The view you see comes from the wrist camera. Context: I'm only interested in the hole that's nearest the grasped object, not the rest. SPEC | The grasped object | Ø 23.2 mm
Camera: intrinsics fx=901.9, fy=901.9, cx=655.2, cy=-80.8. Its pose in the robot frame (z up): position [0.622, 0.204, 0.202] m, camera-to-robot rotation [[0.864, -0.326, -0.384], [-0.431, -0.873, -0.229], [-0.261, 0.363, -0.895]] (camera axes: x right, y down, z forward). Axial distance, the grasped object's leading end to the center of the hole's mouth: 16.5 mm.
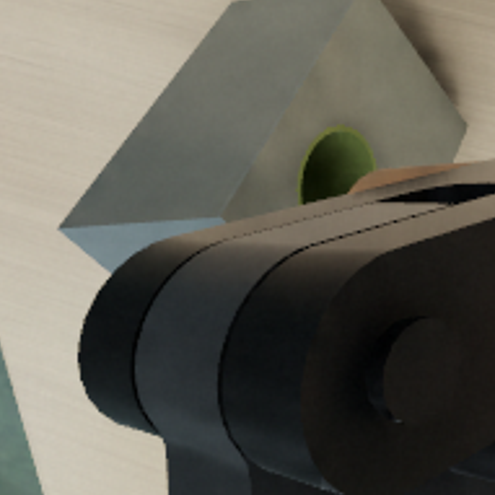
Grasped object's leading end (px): (379, 223)
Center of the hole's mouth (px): (340, 185)
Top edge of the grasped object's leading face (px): (380, 168)
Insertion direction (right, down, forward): [-0.93, 0.17, 0.34]
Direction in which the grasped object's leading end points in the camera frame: [-0.83, 0.20, 0.52]
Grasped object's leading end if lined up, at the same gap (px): (398, 181)
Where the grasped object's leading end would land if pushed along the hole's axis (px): (319, 227)
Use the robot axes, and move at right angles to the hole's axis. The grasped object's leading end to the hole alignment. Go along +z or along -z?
-z
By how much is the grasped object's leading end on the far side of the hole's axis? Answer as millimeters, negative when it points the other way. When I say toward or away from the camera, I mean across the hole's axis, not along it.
-6.4
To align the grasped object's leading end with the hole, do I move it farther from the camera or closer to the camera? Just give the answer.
Farther
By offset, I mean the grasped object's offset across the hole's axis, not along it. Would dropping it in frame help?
No
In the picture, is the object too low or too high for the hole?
It's too low in the picture.
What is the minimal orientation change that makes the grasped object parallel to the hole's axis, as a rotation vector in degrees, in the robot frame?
[2, 10, -6]
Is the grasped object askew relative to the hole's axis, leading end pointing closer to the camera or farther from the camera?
Farther
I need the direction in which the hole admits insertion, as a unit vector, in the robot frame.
[-0.98, 0.18, 0.00]
